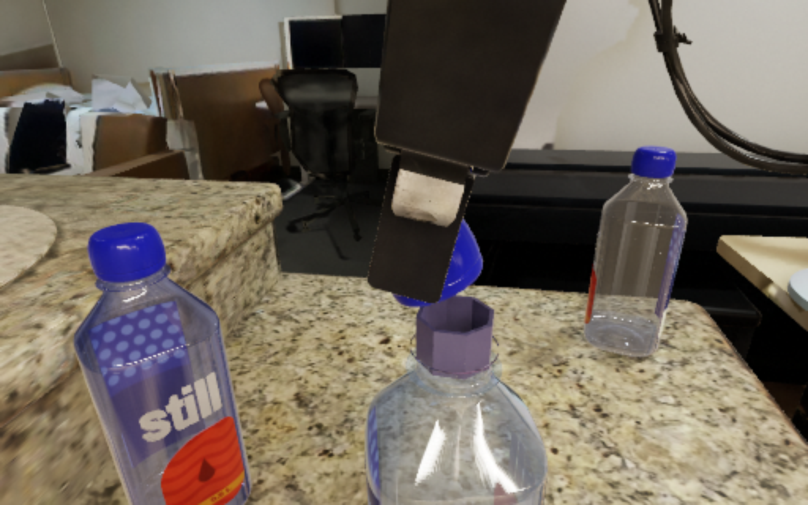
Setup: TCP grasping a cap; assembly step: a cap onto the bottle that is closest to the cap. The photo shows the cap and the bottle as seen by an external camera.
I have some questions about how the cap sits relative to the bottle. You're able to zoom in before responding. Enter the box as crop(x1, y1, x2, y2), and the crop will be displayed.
crop(360, 200, 540, 380)
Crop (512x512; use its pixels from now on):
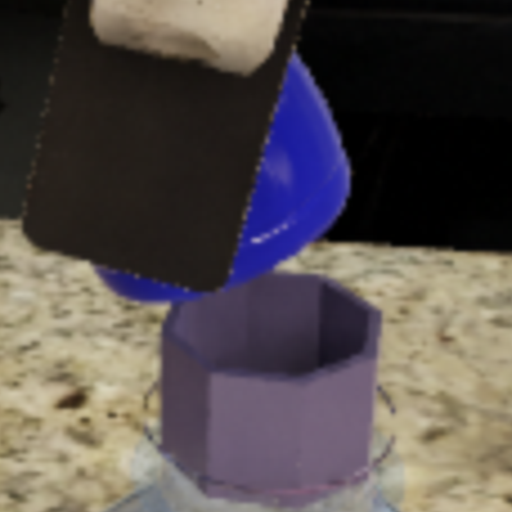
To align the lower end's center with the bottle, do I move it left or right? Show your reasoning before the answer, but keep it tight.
Lower end at [228, 232], bottle at [271, 321]
Gap along the axis ≈ 10.2 mm
Pushed straight on, it lands at [226, 309]
Its miss has a component of 45.4 px left
Scale that way ≈ 8.55 px/mm
Offset = 45.4 / 8.55 = 5.3 mm
Answer: right
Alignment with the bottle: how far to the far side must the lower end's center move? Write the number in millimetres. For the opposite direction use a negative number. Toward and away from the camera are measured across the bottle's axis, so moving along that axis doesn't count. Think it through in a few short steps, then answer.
Lower end at [228, 232], bottle at [271, 321]
Gap along the axis ≈ 10.2 mm
Pushed straight on, it lands at [226, 309]
Its miss has a component of 9.8 px to the far side
Scale that way ≈ 4.35 px/mm
Offset = 9.8 / 4.35 = 2.3 mm
Answer: -2.3
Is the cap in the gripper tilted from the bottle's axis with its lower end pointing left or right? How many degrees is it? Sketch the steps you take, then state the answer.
Lower end at [228, 232]
10 mm back along its center line: [193, 158]
If it were straight, that would be at [229, 153]
The difference has a component of 35.6 px left
At about 8.87 px/mm, that's 35.6 / 8.87 = 4.0 mm
Its rear end leans asin(4.0 / 10) = 24° that way, so its lower end points right
Answer: 24° right
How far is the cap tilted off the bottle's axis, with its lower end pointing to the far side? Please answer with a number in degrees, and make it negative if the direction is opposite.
-3
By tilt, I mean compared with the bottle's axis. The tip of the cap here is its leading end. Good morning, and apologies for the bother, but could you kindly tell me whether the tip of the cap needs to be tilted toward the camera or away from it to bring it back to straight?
Away
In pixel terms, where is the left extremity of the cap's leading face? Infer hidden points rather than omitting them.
[106, 277]
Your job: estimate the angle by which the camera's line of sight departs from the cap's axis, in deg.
68
